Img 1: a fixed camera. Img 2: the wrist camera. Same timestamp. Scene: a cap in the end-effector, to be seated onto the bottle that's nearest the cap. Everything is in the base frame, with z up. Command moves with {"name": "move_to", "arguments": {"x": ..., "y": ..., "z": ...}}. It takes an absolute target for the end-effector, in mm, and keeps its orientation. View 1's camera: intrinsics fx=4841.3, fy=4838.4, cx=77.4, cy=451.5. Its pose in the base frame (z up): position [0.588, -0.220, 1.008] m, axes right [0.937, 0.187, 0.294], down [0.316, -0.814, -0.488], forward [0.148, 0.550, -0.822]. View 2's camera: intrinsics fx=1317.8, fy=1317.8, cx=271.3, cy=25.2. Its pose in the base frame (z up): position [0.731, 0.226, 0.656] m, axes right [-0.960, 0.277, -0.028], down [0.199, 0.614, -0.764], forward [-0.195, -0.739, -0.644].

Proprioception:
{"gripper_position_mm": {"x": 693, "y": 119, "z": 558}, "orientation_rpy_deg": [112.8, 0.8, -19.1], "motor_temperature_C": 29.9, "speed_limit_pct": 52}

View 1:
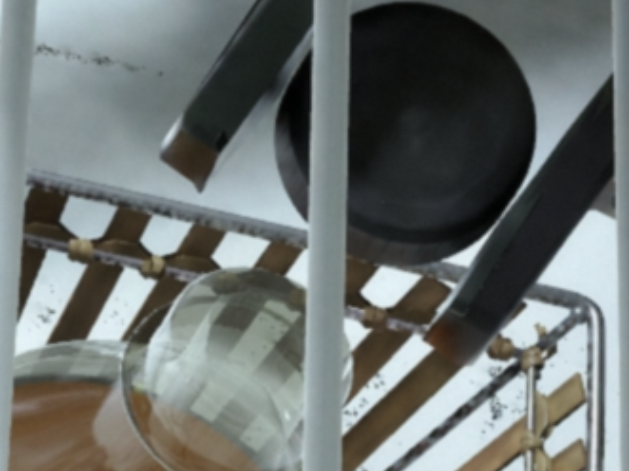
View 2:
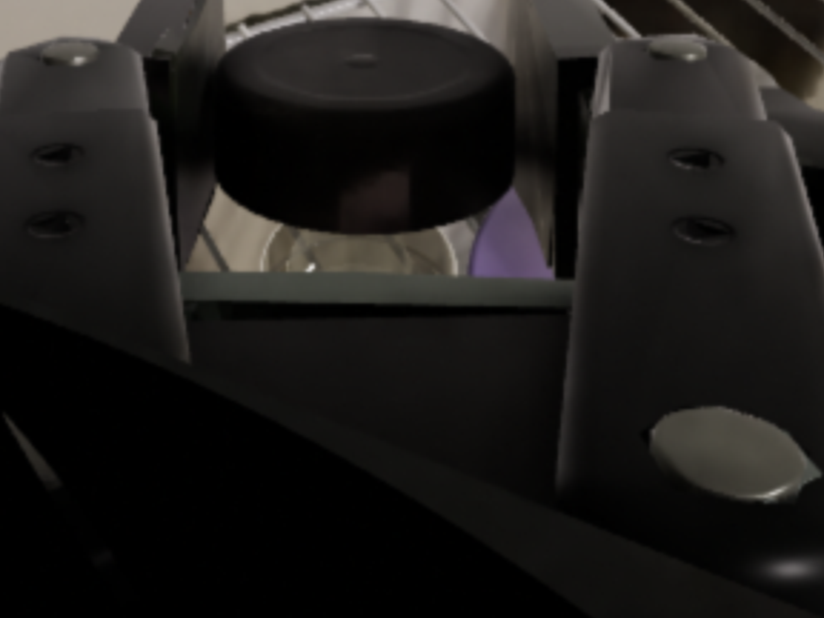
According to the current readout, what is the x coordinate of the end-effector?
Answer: 693

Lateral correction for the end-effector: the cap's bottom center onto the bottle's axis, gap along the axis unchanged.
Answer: {"name": "move_to", "arguments": {"x": 689, "y": 106, "z": 558}}

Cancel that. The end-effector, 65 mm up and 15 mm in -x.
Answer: {"name": "move_to", "arguments": {"x": 678, "y": 119, "z": 623}}
